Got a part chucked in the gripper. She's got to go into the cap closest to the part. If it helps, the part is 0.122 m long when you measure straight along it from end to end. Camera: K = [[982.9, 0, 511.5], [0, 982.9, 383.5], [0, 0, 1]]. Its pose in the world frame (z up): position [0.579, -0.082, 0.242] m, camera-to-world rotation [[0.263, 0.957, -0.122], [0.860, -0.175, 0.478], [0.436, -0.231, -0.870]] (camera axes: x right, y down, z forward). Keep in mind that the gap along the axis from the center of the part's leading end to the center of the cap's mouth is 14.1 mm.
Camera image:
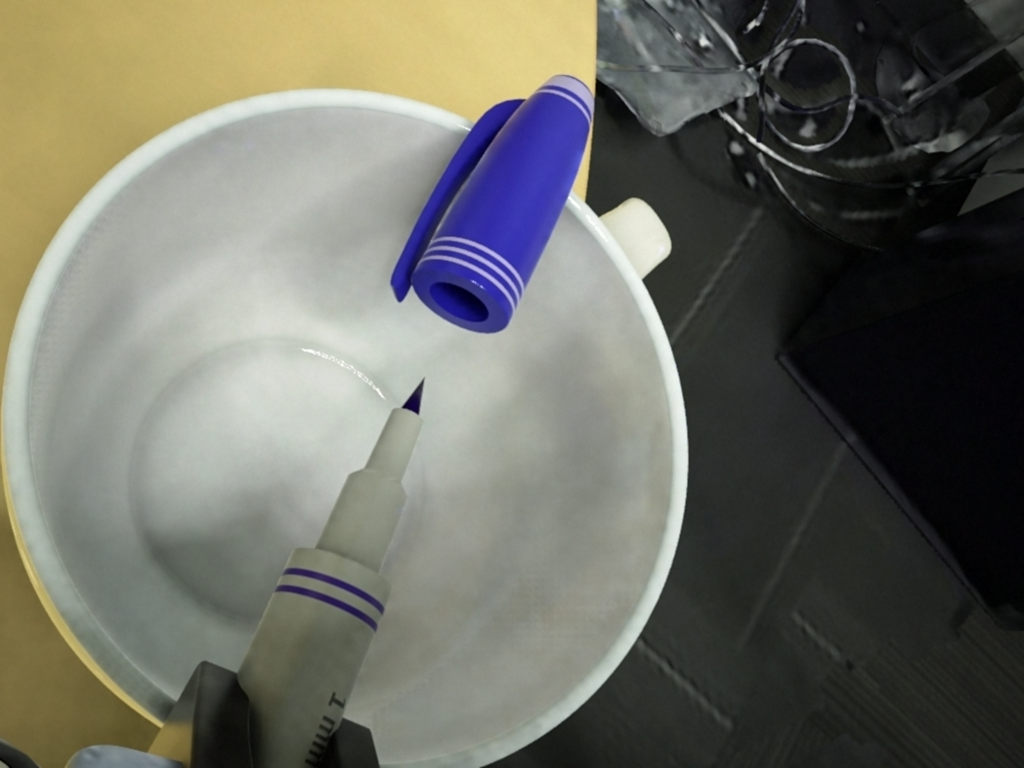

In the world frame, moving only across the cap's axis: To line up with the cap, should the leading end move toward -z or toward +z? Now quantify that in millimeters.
+z, 1.4 mm
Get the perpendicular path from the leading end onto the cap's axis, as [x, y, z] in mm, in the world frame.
[-0.7, -0.8, 1.4]
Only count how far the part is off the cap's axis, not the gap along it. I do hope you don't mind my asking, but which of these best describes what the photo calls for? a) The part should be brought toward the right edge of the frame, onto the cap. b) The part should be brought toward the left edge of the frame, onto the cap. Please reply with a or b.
b
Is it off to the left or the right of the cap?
right
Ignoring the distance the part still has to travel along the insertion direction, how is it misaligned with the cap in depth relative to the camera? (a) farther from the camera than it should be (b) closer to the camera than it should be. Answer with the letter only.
a
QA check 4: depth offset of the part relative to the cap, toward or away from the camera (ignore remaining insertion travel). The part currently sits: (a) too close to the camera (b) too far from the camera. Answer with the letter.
b
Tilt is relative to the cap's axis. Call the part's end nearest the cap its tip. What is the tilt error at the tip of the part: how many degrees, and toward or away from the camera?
5° away from the camera
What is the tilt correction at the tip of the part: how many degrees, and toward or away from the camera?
5° toward the camera
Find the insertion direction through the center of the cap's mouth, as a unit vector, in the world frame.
[-0.73, 0.68, 0.02]
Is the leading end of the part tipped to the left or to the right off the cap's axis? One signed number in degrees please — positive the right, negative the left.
-4
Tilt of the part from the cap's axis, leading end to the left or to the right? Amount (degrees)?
left, 4 degrees
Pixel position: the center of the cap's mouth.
x=458, y=302
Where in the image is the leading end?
x=425, y=376
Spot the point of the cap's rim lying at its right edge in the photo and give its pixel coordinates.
x=487, y=318
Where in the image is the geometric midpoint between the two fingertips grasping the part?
x=249, y=759
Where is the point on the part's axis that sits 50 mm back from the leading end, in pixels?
x=301, y=670
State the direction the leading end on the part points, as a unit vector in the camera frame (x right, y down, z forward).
[0.31, -0.83, 0.47]
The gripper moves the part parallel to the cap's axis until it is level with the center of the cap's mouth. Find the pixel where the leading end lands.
x=461, y=308
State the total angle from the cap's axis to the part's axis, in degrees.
7 degrees
